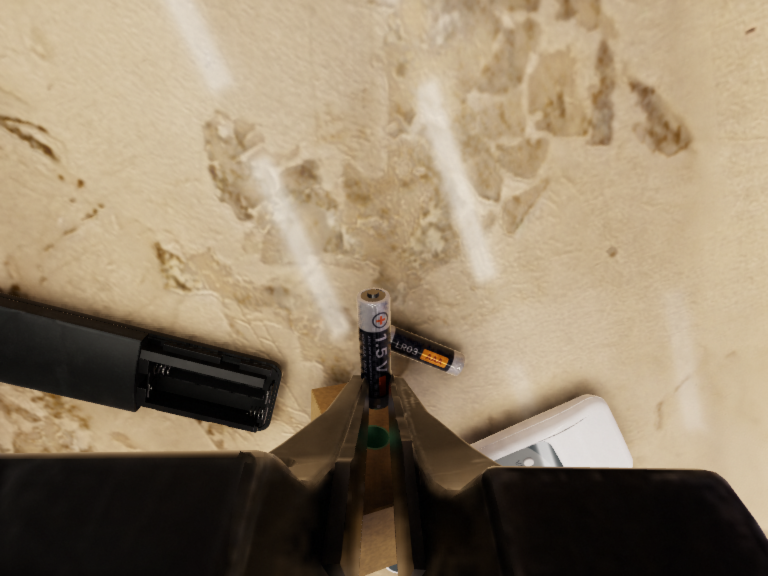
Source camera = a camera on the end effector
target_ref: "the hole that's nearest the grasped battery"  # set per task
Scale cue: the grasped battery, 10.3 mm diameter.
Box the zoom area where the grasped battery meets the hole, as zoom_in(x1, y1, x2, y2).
zoom_in(280, 260, 490, 470)
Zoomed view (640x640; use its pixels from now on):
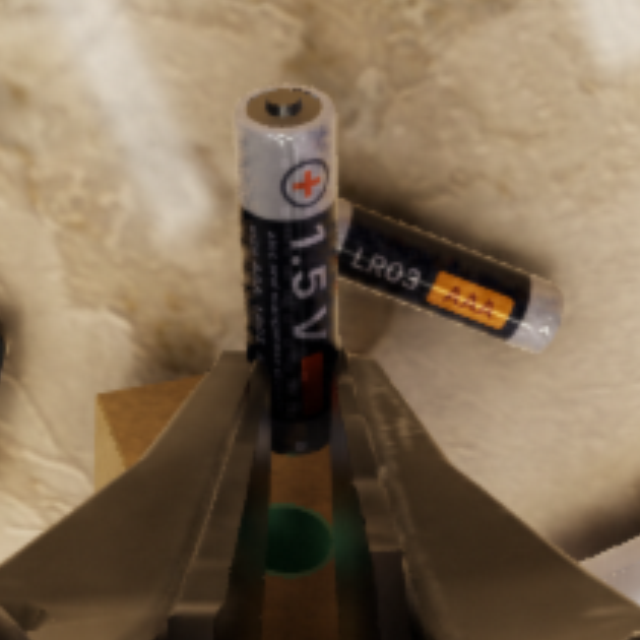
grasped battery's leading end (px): (295, 425)
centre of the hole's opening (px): (286, 539)
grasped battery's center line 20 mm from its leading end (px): (290, 289)
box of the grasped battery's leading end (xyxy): [251, 393, 339, 458]
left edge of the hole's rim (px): (241, 534)
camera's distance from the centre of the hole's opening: 16.2 cm
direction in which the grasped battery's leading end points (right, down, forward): [0.02, 0.87, 0.50]
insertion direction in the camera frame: [-0.09, 0.92, 0.39]
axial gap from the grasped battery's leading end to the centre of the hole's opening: 17 mm
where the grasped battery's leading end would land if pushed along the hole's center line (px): (284, 536)
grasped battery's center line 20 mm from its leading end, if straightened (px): (310, 277)

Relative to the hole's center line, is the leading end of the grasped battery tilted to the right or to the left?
right

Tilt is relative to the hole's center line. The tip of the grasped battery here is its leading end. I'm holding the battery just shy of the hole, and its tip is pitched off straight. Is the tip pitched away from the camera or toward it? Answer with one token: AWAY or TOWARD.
AWAY

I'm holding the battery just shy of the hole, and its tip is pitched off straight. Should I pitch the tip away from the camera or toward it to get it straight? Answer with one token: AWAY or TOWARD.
TOWARD
